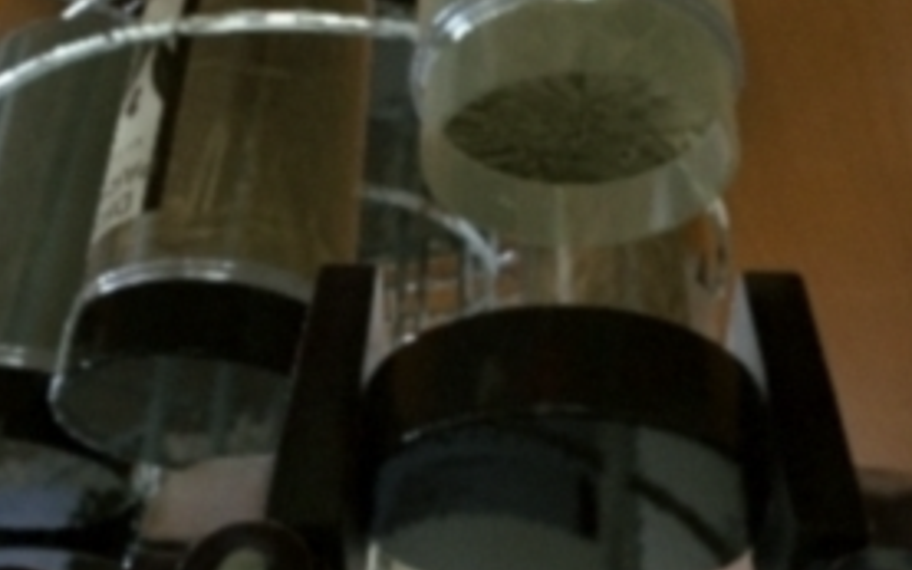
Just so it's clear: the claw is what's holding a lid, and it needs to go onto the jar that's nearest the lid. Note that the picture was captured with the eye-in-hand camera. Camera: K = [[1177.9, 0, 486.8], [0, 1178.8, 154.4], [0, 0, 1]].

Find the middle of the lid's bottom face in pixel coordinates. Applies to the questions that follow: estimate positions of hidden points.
[560, 417]
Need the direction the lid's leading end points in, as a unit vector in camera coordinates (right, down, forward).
[0.04, -0.74, 0.67]
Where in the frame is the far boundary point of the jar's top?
[580, 248]
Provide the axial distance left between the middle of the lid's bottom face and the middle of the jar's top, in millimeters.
33 mm
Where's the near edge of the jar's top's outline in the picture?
[577, 64]
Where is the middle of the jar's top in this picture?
[579, 166]
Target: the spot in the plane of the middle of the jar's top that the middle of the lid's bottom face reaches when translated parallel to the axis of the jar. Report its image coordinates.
[555, 178]
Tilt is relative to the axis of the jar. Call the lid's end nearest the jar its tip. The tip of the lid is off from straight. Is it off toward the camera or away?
away
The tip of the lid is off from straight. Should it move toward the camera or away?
toward
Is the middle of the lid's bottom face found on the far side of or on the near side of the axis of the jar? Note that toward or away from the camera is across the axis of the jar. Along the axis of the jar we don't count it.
Far side
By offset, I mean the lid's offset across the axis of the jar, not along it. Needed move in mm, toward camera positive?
3 mm
